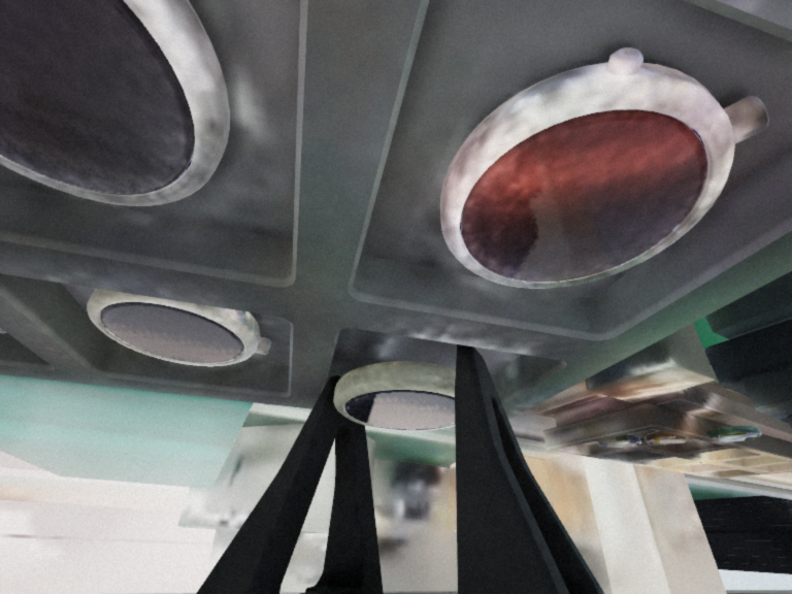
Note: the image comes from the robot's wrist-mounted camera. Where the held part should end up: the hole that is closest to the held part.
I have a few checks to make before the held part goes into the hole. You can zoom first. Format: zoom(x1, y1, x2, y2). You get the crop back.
zoom(170, 50, 630, 510)
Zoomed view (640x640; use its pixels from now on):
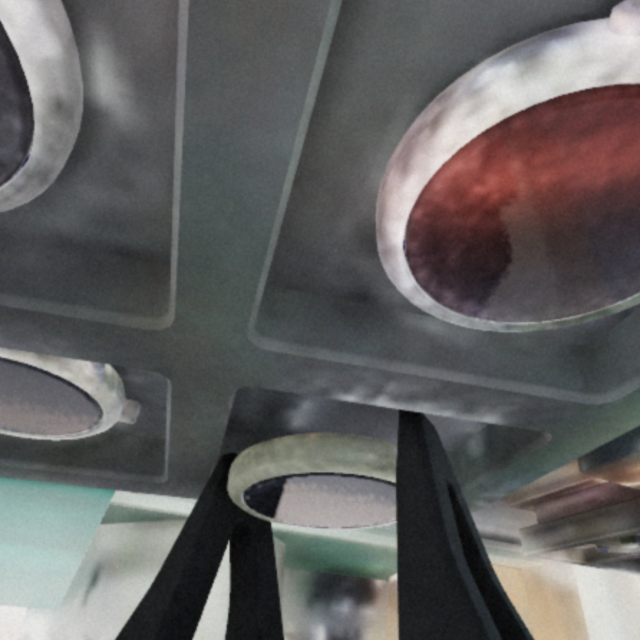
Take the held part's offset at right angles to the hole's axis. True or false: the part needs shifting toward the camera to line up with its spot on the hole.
False
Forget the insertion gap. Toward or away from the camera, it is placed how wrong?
Too much toward the camera
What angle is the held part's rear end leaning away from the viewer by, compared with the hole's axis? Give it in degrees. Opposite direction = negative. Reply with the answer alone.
-1
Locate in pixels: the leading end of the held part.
[329, 468]
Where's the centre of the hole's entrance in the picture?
[356, 465]
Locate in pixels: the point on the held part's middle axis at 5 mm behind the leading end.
[329, 489]
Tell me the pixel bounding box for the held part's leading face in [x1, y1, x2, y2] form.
[233, 426, 426, 499]
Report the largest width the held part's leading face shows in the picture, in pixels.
194
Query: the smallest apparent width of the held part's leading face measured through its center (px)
72
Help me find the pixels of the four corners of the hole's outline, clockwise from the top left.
[235, 384], [559, 434], [428, 514], [207, 488]
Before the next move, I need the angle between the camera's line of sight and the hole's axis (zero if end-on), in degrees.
70
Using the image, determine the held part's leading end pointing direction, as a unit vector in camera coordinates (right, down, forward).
[0.03, -0.82, 0.57]
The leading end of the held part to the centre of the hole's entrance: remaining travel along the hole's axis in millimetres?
2.1 mm
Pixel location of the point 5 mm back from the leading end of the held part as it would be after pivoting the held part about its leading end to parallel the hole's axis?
[329, 490]
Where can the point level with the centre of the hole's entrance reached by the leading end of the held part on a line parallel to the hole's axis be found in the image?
[329, 460]
